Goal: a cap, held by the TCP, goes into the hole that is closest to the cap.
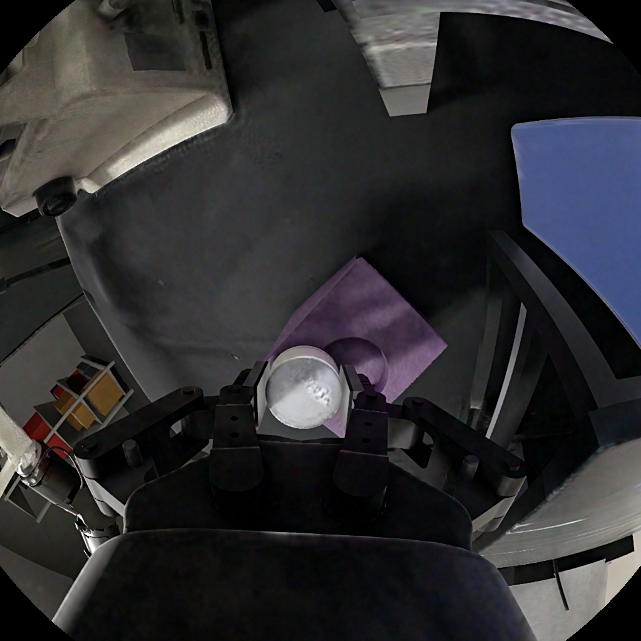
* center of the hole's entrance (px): (350, 374)
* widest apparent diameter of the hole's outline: 77 px
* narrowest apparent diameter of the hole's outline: 71 px
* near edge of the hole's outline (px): (350, 336)
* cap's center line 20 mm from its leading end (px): (304, 392)
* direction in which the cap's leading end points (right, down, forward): [-0.05, -0.11, 0.99]
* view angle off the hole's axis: 22°
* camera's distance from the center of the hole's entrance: 16.4 cm
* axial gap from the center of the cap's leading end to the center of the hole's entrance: 3.6 mm
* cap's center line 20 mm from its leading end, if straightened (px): (301, 394)
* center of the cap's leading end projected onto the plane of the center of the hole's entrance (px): (304, 377)

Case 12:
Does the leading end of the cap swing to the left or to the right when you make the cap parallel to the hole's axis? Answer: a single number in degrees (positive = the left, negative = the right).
-4

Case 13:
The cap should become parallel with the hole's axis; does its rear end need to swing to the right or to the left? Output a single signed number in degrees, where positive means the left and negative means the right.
4

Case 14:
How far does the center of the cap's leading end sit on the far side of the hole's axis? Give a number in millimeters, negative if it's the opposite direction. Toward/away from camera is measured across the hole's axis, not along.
1.0

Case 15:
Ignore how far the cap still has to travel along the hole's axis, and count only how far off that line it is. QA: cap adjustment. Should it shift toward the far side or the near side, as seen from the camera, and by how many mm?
Near side, 1.0 mm

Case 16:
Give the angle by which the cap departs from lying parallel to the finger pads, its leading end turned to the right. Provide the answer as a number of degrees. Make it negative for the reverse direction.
-1

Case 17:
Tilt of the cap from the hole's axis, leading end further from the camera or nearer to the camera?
further
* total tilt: 5°
